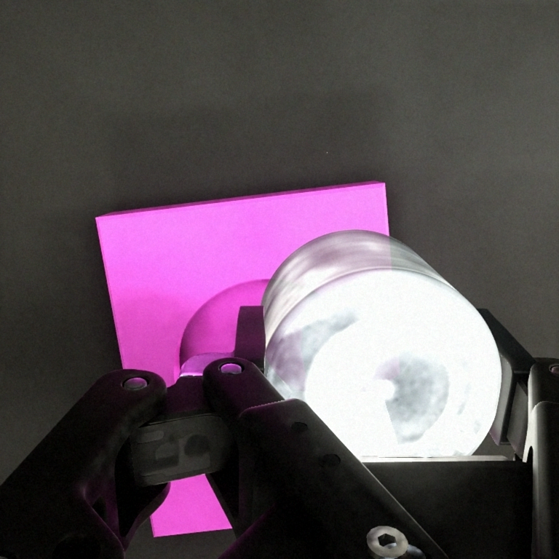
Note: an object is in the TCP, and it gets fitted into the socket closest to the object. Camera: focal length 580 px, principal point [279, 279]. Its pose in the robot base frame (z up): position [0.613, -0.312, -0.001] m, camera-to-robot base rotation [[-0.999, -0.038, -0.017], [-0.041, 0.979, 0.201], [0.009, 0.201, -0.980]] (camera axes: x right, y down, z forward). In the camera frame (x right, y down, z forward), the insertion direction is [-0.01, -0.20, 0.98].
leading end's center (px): [345, 326]
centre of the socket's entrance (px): [262, 376]
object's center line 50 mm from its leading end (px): [375, 398]
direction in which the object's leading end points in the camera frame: [-0.03, -0.26, 0.96]
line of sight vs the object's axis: 21 degrees
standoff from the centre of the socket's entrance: 2.9 mm
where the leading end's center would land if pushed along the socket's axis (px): [344, 323]

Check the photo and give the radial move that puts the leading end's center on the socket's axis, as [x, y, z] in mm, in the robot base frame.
[26.0, 19.0, 0.0]

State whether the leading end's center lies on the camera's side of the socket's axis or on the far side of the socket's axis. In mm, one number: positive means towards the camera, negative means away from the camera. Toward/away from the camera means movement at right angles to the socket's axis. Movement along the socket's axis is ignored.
+13.6

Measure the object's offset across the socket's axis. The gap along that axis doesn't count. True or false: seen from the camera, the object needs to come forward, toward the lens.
False

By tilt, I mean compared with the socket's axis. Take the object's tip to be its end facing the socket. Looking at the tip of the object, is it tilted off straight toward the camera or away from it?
Toward

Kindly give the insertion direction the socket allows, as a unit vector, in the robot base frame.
[0.00, 0.00, -1.00]

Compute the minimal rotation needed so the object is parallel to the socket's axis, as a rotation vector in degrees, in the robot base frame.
[4, 1, 0]
